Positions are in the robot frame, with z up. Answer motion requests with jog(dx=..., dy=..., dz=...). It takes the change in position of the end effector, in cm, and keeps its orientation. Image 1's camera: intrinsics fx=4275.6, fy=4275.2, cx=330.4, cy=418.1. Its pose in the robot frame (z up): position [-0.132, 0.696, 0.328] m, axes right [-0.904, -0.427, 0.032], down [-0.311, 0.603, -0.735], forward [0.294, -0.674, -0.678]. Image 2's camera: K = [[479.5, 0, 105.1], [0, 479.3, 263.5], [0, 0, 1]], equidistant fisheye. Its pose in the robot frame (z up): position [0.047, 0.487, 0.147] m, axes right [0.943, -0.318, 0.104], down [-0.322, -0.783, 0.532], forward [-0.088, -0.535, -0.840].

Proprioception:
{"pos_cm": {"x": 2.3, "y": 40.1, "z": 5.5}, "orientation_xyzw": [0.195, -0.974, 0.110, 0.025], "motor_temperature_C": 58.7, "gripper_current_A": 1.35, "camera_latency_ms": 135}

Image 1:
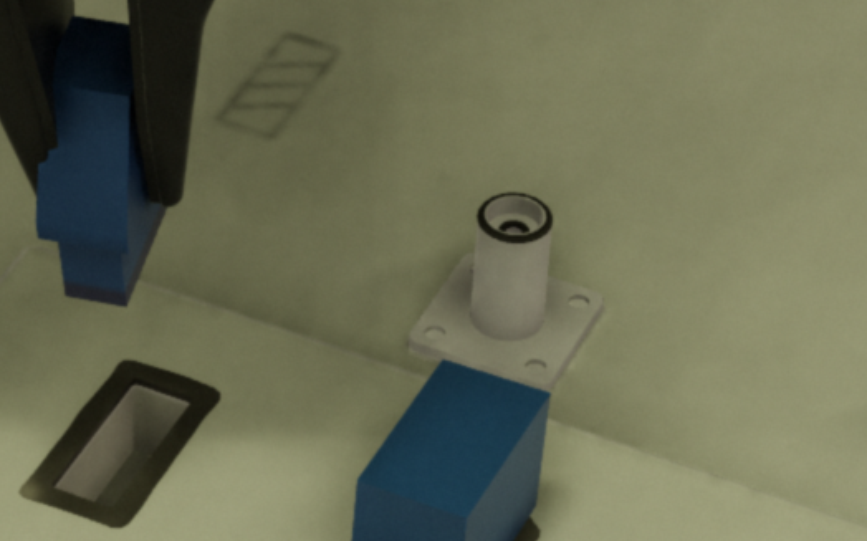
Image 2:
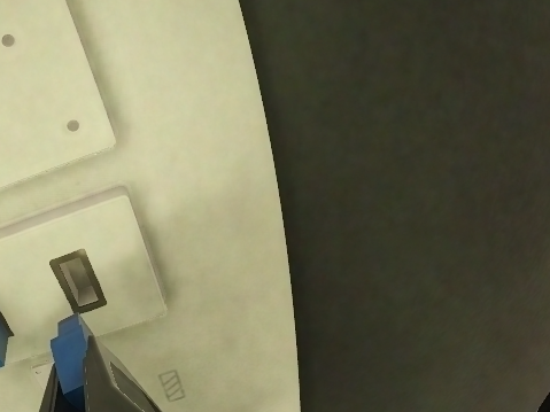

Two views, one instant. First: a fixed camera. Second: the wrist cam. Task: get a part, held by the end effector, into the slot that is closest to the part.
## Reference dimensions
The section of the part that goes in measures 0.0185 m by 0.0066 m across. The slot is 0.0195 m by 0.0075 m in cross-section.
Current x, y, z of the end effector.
{"x": 2.3, "y": 40.1, "z": 5.5}
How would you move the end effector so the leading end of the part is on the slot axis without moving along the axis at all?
jog(dx=0.0, dy=0.0, dz=0.0)
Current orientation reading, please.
[0.195, -0.974, 0.110, 0.025]
